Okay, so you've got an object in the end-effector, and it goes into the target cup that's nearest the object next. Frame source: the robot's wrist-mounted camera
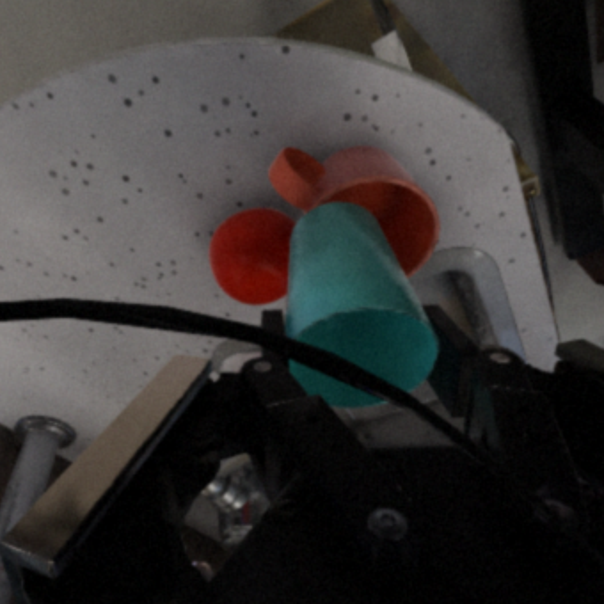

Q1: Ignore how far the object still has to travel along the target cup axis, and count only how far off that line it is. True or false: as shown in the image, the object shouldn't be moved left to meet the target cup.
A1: True

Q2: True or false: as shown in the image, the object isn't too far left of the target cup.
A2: False

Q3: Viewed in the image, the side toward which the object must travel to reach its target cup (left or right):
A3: Right

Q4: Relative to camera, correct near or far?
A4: Far
